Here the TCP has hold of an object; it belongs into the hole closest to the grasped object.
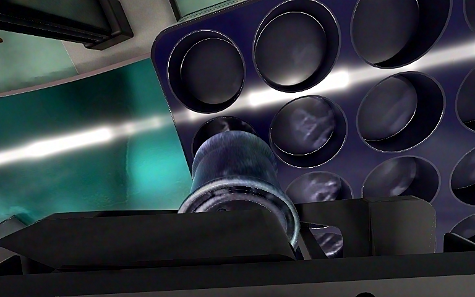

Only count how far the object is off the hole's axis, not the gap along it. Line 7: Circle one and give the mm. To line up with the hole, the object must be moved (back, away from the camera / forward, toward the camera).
Back, away from the camera, 4.3 mm
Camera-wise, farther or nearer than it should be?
Nearer
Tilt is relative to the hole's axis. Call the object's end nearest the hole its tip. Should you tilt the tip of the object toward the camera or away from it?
away
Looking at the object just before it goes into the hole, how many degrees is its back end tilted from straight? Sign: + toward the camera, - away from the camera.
-5°
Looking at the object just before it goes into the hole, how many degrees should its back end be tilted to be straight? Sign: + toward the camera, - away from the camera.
+5°
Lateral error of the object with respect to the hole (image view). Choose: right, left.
Right
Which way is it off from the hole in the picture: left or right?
Right
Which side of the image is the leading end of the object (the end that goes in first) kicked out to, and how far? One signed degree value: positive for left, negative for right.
9°
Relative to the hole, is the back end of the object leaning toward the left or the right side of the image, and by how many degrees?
Toward the right side, 9 degrees
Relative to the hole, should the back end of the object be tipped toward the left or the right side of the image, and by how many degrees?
Toward the left side, 9 degrees
